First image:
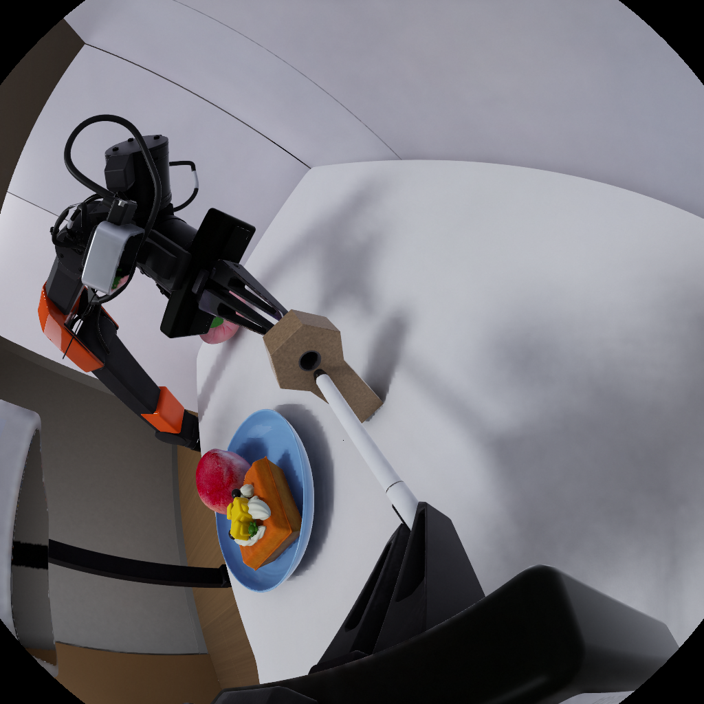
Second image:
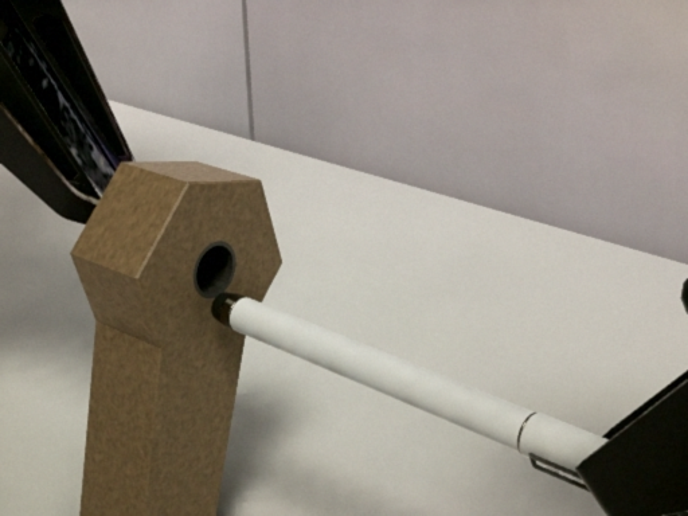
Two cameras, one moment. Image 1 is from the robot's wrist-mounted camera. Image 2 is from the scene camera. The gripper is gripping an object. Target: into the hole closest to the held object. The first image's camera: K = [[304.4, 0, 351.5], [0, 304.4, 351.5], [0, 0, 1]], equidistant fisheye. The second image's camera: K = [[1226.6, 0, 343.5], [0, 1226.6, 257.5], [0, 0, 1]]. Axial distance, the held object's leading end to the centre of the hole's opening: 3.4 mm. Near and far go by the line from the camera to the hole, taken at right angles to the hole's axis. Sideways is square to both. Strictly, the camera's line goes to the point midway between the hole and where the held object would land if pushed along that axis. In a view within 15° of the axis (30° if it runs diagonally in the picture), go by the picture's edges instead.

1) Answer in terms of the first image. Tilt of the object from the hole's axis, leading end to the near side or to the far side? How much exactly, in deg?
1 deg to the near side

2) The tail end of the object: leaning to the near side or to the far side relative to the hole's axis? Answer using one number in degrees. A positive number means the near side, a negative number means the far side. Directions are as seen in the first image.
-1

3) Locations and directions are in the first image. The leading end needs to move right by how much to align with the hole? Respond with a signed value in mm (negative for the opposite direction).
-0.1

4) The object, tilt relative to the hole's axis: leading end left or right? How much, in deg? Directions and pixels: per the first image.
1 deg right

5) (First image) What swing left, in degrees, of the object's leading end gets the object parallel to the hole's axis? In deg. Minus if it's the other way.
1

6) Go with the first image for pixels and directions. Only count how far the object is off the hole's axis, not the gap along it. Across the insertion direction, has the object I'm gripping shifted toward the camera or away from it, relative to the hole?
It has shifted away from the camera.

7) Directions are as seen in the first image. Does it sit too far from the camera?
Yes.

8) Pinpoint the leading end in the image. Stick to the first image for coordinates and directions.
[317, 371]

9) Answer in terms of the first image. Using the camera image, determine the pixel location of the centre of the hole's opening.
[310, 360]

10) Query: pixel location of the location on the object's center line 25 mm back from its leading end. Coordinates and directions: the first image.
[333, 396]

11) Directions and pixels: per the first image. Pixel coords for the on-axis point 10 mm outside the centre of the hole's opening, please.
[315, 369]

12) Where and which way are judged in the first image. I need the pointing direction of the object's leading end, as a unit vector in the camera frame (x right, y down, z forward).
[-0.43, -0.49, 0.75]

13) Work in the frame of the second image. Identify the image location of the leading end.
[216, 303]

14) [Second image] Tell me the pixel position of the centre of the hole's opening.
[215, 269]

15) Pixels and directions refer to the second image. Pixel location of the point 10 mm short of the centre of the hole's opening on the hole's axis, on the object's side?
[244, 280]

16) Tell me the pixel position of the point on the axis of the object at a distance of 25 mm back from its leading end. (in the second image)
[290, 334]

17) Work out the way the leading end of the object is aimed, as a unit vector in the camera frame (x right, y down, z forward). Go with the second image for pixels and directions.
[-0.76, -0.27, 0.60]

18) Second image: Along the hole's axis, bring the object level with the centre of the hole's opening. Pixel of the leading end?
[206, 300]

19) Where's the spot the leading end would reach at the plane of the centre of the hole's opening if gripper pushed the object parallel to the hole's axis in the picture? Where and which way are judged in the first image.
[315, 369]

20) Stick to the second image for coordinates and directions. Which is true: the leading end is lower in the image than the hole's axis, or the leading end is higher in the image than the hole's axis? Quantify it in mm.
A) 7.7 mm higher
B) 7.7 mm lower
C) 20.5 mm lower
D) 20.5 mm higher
B
